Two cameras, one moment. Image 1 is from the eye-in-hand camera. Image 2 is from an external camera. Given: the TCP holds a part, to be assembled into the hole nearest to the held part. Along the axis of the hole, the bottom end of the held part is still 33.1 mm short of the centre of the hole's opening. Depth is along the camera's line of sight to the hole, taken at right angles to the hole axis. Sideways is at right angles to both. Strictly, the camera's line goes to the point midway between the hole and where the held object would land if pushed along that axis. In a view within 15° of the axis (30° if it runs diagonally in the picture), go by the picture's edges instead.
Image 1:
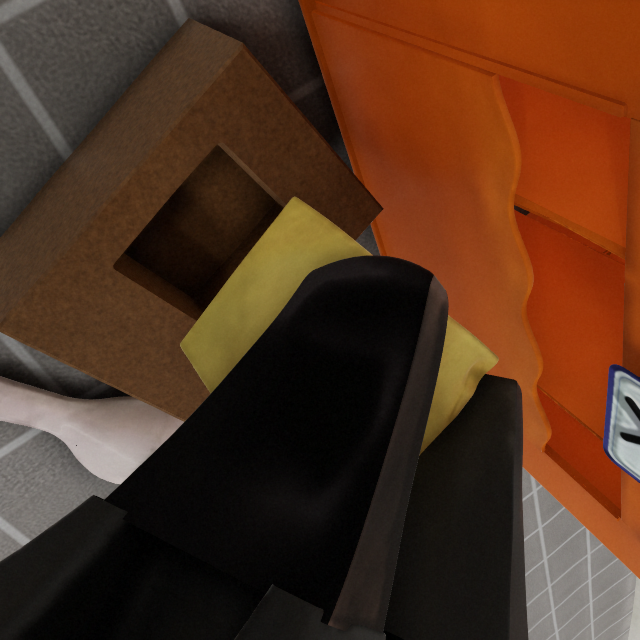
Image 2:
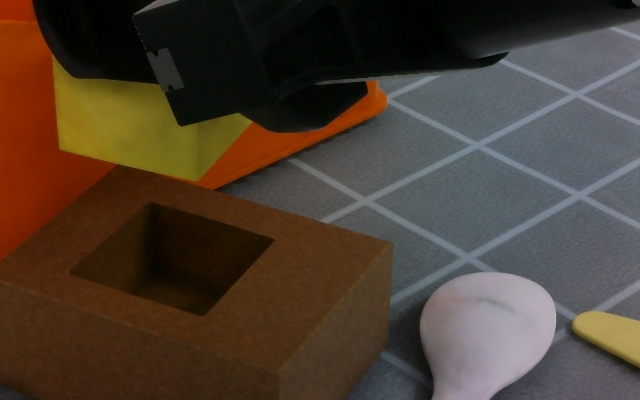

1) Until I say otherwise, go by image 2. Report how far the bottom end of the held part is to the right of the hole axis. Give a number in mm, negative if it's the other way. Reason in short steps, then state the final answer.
Leading end at (163, 131), hole at (174, 255)
Gap along the axis ≈ 33.1 mm
Pushed straight in, it lands at (166, 253)
Its miss has a component of 8.1 px left
Scale that way ≈ 4.27 px/mm
Offset = 8.1 / 4.27 = 1.9 mm
So: -1.9
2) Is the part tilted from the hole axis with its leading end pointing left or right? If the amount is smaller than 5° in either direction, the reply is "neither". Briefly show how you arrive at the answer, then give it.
Leading end at (163, 131)
10 mm back along its center line: (161, 91)
If it were straight, that would be at (162, 91)
The difference has a component of 0.6 px left
At about 4.53 px/mm, that's 0.6 / 4.53 = 0.1 mm
Its rear end leans asin(0.1 / 10) = 1° that way, so its leading end points right
So: neither
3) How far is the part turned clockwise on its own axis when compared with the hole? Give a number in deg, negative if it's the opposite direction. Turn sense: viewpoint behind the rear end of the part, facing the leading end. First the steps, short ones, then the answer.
Across its leading end, its midline runs from (95, 116) to (232, 146)
Matched to the hole, that would run from (98, 113) to (229, 149)
So it's rolled about 4° counterclockwise
So: -4
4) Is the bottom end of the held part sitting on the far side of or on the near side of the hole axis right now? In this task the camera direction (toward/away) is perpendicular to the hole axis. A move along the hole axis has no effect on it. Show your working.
Image 2: leading end at (163, 131), hole at (174, 255)
Image 1: leading end at (294, 309), hole at (221, 247)
Let g be the gap along the axis, d the offset away from image 2's camera, and s the offset to the right in image 2
s ≈ -1.9 mm
In image 2 it looks 28.1 mm out along the axis: 0.83 g + 0.56 d = 28.1
In image 1 it looks 2.1 mm across the axis (right is positive): 0.62 d - 0.78 s = 2.1
Solving: g = 33.2 mm, d = 1.0 mm
So: Far side
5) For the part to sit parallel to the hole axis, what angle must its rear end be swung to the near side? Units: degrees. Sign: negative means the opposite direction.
0
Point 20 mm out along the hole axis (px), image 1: (258, 287)
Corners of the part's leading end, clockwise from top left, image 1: (291, 193), (394, 279), (296, 403), (175, 344)
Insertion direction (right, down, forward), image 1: [-0.50, -0.49, 0.71]
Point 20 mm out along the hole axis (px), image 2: (172, 183)
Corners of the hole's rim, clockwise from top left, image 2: (66, 273), (149, 200), (278, 239), (202, 317)
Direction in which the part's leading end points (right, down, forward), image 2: [-0.01, 0.85, 0.53]
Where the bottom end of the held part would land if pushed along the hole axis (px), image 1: (226, 240)
